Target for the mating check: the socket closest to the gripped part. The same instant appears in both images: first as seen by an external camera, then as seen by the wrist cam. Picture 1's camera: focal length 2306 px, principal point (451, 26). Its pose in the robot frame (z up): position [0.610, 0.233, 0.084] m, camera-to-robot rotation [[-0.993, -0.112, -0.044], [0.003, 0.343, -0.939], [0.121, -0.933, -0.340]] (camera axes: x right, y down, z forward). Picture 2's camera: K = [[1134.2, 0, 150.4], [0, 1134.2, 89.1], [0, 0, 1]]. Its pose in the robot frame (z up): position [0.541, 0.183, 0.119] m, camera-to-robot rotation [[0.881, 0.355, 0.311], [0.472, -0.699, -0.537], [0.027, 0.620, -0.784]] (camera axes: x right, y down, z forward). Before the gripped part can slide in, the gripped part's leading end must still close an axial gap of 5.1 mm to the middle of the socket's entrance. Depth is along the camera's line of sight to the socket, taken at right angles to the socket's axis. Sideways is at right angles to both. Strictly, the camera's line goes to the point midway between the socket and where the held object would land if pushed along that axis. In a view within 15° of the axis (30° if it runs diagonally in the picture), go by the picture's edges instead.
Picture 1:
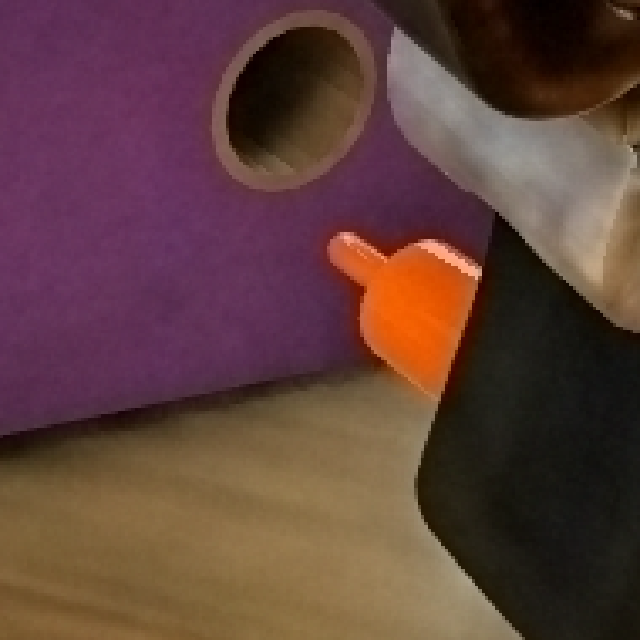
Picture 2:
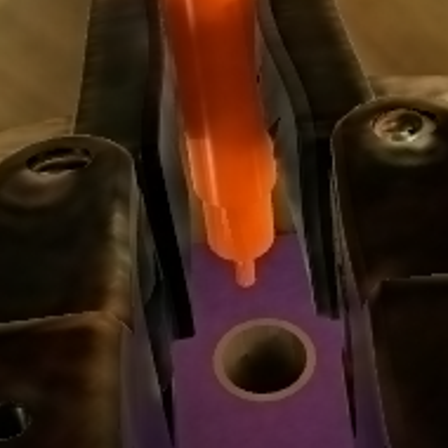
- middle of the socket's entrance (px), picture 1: (295, 101)
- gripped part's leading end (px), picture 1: (335, 243)
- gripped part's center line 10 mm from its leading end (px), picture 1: (421, 303)
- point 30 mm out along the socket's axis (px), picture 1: (573, 285)
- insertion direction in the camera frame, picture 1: [-0.60, -0.34, 0.72]
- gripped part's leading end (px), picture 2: (246, 283)
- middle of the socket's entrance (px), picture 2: (264, 358)
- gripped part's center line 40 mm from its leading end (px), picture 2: (213, 52)
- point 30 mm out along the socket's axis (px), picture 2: (240, 195)
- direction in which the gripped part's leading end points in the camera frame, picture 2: [0.15, 0.76, 0.63]
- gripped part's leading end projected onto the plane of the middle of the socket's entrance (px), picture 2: (250, 308)
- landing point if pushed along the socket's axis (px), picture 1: (295, 213)
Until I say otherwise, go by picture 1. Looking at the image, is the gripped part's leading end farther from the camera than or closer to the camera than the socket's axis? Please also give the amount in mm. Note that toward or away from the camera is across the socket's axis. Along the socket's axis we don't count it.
farther, 6 mm
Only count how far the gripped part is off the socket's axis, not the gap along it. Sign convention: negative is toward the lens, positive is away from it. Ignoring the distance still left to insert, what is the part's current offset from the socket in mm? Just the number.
6
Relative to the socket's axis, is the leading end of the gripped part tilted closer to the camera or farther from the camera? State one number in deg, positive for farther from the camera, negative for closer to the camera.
+1
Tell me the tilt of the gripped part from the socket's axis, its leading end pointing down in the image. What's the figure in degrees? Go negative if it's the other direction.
+1
